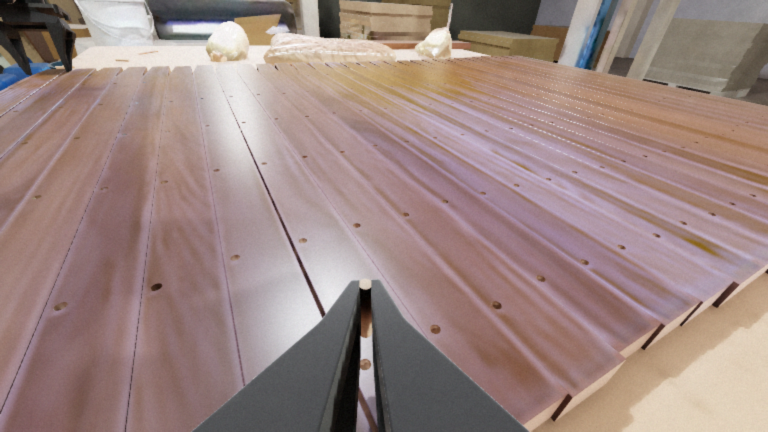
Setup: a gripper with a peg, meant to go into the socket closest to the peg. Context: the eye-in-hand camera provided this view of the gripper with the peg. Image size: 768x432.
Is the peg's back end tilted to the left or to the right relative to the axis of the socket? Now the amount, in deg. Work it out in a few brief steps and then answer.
Lower end at (365, 332)
30 mm back along its center line: (365, 283)
If it were straight, that would be at (367, 279)
The difference has a component of 1.5 px to the left
At about 2.9 px/mm, that's 1.5 / 2.9 = 0.5 mm
Its back end leans asin(0.5 / 30) = 1° that way, so its lower end points to the right
So: 1 degree left

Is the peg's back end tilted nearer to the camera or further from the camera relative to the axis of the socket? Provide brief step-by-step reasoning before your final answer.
Lower end at (365, 332)
30 mm back along its center line: (365, 283)
If it were straight, that would be at (367, 279)
The difference has a component of 4.5 px nearer to the camera
At about 2.13 px/mm, that's 4.5 / 2.13 = 2.1 mm
Its back end leans asin(2.1 / 30) = 4° that way, so its lower end points further from the camera
So: nearer

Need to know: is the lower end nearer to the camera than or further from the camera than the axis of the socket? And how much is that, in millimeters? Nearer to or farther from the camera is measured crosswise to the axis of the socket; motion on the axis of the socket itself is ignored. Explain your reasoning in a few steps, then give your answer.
Lower end at (365, 332), socket at (364, 364)
Gap along the axis ≈ 21.9 mm
Pushed straight in, it lands at (364, 363)
Its miss has a component of 1.2 px further from the camera
Scale that way ≈ 2.16 px/mm
Offset = 1.2 / 2.16 = 0.6 mm
So: 0.6 mm further

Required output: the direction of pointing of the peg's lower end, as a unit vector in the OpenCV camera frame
[-0.04, 0.78, 0.62]

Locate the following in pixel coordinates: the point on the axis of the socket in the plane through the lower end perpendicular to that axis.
(365, 333)
